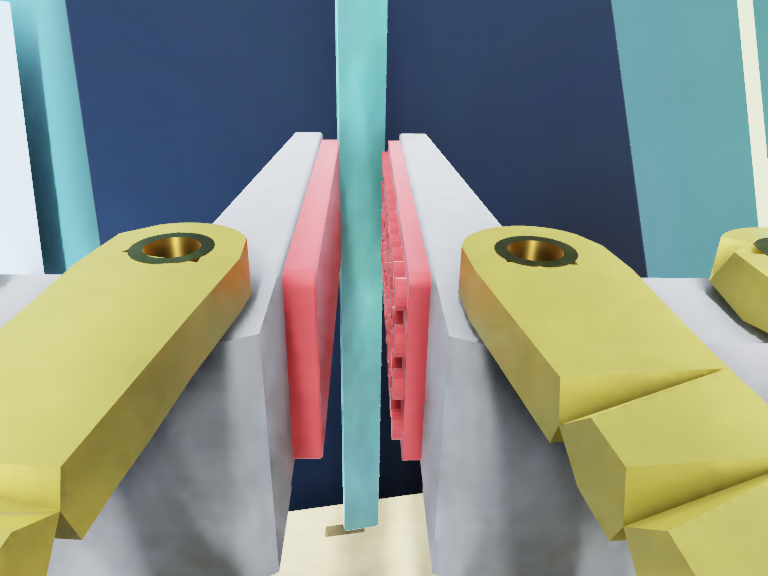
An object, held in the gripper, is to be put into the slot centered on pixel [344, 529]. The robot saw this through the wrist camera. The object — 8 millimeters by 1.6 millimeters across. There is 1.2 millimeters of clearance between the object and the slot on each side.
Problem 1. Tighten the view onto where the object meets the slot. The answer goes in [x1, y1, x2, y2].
[280, 396, 460, 576]
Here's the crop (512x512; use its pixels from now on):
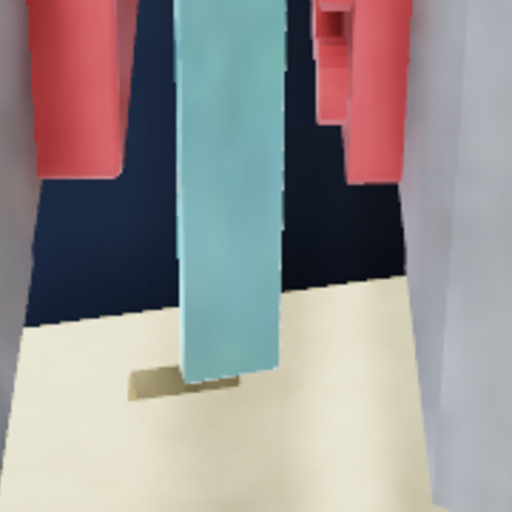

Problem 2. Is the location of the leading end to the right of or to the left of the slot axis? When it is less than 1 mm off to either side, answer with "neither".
Right

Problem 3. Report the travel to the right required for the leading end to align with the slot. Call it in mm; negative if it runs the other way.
-4.0

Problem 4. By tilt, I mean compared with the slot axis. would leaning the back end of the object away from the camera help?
yes

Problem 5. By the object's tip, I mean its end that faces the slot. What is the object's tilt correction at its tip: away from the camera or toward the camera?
The tip needs 8° toward the camera.

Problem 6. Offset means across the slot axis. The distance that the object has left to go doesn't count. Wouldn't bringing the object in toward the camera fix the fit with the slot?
No

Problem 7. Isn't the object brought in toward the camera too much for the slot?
Yes

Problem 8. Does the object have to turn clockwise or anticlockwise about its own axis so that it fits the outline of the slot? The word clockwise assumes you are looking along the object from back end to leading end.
Clockwise

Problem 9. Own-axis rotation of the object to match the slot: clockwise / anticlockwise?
Clockwise

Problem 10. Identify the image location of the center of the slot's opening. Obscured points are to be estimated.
(184, 378)

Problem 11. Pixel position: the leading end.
(230, 369)

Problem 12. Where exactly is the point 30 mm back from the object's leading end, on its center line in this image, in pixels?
(230, 77)

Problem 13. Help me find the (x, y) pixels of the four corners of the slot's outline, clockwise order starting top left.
(129, 371), (239, 356), (240, 386), (127, 401)

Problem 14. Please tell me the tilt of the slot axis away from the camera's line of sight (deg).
50°

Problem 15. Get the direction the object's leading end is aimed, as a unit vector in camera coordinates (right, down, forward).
[-0.02, 0.90, 0.44]

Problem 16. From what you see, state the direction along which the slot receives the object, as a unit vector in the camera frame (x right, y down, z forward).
[0.13, 0.94, 0.33]

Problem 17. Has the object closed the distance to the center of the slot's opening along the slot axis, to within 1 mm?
No

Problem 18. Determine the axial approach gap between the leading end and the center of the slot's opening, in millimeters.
12.7 mm

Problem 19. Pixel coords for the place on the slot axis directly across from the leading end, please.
(163, 265)

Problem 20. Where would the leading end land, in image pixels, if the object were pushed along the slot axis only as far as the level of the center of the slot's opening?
(251, 490)
